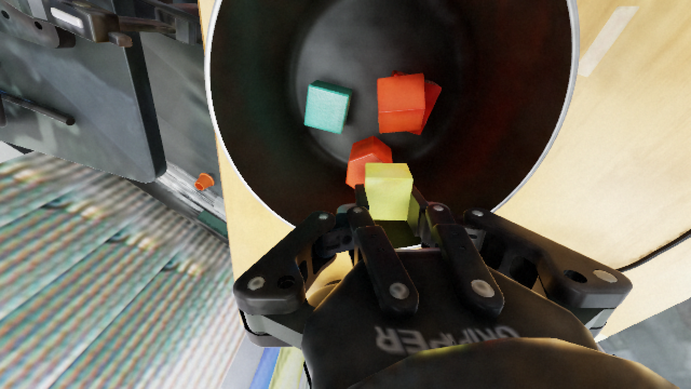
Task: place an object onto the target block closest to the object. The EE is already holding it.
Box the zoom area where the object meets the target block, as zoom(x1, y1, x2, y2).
zoom(330, 120, 470, 260)
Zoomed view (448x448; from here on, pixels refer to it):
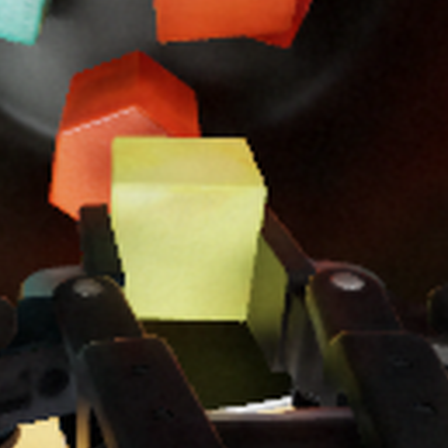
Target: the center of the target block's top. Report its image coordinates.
(123, 178)
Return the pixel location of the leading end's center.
(174, 199)
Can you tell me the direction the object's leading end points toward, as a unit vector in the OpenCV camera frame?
[0.08, -0.49, 0.87]
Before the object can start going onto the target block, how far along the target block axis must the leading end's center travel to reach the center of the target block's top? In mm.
12.9 mm
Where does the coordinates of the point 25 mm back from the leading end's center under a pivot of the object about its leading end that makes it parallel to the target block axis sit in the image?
(176, 259)
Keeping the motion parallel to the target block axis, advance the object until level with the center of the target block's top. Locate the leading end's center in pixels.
(173, 173)
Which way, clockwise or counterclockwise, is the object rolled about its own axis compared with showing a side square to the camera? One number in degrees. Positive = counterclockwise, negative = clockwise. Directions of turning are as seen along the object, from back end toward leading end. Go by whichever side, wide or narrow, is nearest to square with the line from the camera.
-12
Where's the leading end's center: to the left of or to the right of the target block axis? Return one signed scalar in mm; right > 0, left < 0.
+12.8
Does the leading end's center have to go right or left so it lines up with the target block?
left
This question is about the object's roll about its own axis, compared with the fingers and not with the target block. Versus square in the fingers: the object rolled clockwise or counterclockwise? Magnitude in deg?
0 degrees
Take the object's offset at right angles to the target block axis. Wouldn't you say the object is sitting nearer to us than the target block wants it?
Yes
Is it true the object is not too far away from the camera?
Yes
